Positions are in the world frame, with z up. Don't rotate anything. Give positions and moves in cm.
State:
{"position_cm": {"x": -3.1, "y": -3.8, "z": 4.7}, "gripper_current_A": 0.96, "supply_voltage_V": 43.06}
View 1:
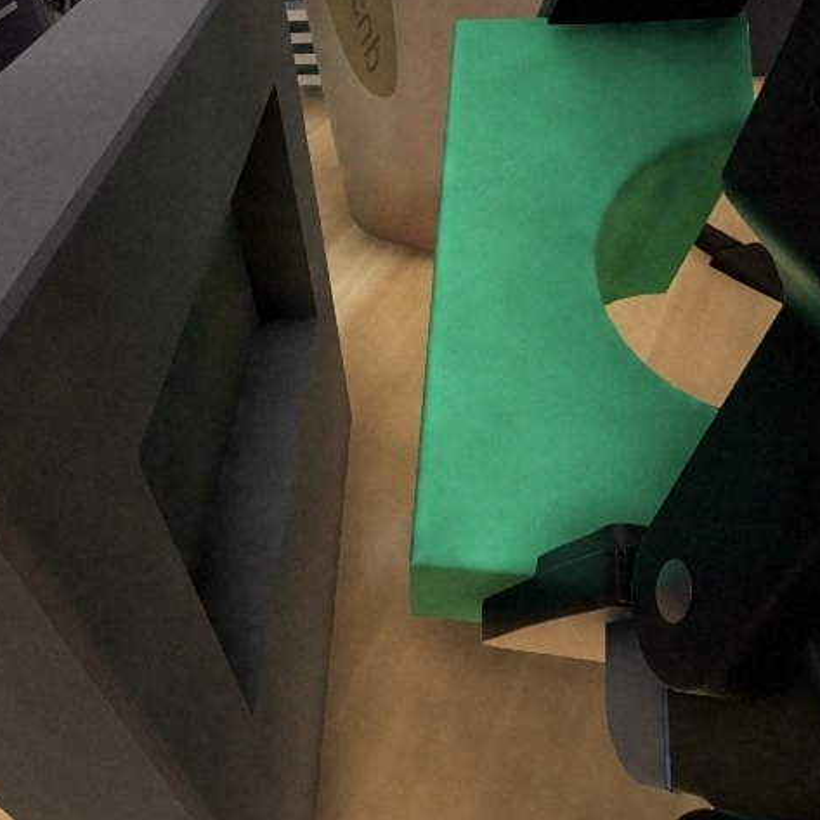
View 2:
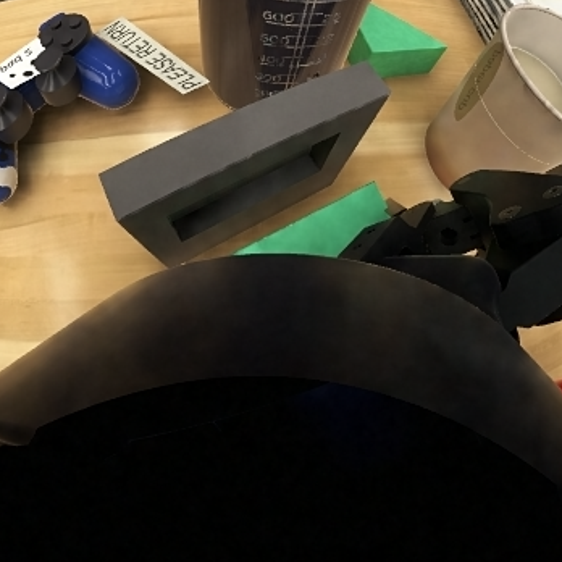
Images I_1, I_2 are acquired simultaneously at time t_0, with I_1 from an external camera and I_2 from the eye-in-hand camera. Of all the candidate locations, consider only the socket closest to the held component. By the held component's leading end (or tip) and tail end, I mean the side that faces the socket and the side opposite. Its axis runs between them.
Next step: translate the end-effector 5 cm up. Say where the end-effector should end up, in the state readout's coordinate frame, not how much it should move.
{"x": -3.1, "y": -3.8, "z": 9.7}
